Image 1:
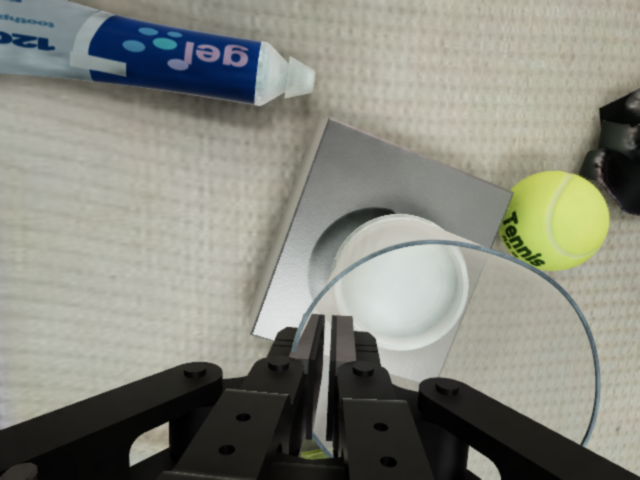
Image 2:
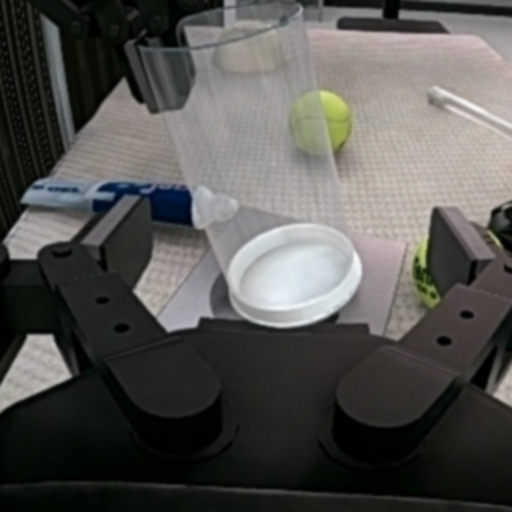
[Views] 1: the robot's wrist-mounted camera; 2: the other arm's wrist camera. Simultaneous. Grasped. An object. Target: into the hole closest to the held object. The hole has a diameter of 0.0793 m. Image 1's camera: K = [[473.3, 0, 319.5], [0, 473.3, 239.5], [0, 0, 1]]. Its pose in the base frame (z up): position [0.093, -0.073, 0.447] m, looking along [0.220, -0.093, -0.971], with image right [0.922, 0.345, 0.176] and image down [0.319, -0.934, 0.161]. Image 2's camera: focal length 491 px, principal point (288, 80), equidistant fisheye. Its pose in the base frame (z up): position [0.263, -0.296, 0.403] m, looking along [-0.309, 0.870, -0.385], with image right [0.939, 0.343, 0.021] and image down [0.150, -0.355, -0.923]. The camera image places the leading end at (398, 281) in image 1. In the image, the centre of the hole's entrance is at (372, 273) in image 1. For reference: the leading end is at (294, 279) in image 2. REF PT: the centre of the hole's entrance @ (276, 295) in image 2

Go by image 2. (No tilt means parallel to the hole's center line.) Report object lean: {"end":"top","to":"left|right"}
{"end":"top","to":"left"}
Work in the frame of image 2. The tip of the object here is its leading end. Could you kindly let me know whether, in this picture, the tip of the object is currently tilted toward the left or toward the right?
The tip is tilted toward the right.
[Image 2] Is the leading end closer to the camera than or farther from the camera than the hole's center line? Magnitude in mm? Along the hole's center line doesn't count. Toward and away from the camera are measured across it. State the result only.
Closer, 1.2 mm
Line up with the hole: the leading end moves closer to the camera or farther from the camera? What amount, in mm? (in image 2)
Farther, 1.2 mm
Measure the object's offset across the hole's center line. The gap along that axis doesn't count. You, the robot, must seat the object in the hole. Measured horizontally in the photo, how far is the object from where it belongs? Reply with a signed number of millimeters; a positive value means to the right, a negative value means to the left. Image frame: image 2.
+10.5 mm
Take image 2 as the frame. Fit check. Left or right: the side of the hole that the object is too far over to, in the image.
Right
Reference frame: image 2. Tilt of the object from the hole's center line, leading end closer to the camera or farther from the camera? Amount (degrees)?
Closer, 3 deg
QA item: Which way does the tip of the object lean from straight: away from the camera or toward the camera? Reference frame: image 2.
The tip leans 3° toward the camera.
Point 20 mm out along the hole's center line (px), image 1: (382, 281)
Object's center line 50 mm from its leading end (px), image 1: (408, 302)
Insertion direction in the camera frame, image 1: [-0.18, -0.16, 0.97]
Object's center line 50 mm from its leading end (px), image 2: (274, 211)
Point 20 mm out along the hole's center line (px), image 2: (276, 272)
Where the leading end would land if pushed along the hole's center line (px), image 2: (294, 297)
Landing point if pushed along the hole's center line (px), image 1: (389, 274)
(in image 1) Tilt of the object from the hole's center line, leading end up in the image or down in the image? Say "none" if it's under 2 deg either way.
Down
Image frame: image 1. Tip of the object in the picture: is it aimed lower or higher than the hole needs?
lower
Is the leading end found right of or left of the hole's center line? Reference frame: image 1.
Right
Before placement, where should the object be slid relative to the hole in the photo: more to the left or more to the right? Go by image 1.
It should be slid more to the left.
